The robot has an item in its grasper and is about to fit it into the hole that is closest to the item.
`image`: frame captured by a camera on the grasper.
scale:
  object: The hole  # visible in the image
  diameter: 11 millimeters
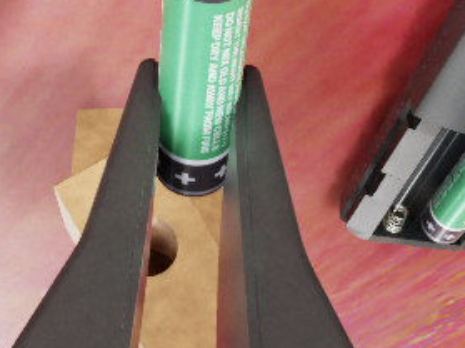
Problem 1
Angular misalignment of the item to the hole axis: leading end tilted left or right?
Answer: Left
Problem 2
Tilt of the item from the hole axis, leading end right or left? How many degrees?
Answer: Left, 2.4°
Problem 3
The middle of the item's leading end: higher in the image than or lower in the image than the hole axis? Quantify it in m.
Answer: Lower, 0.0039 m
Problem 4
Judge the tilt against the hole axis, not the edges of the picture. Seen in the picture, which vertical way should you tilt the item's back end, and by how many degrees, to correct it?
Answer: Down, 19.8°
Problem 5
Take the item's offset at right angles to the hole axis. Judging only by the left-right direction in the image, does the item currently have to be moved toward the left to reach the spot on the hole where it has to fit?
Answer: Yes
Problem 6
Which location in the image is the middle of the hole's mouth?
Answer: (147, 245)
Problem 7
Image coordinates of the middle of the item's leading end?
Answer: (191, 173)
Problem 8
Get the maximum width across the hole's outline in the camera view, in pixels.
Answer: 61 px
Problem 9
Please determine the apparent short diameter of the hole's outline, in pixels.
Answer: 60 px
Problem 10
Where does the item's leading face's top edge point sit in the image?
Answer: (190, 143)
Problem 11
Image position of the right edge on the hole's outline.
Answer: (178, 245)
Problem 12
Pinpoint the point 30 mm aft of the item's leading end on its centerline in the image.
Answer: (205, 18)
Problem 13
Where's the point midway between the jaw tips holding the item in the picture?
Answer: (200, 91)
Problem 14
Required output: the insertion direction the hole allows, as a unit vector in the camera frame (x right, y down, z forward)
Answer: [0.02, 0.43, 0.90]
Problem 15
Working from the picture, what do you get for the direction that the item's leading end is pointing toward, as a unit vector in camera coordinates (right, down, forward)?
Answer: [-0.02, 0.71, 0.70]
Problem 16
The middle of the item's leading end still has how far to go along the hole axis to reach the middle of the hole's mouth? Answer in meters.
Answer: Hard to tell when looking along the axis: about 0.0420 to 0.0650 m. A look from the side would help.
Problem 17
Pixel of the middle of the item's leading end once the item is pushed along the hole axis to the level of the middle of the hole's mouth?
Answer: (184, 267)
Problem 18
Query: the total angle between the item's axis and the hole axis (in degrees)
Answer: 20.0°
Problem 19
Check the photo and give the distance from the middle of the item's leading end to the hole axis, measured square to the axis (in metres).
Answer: 0.0077 m
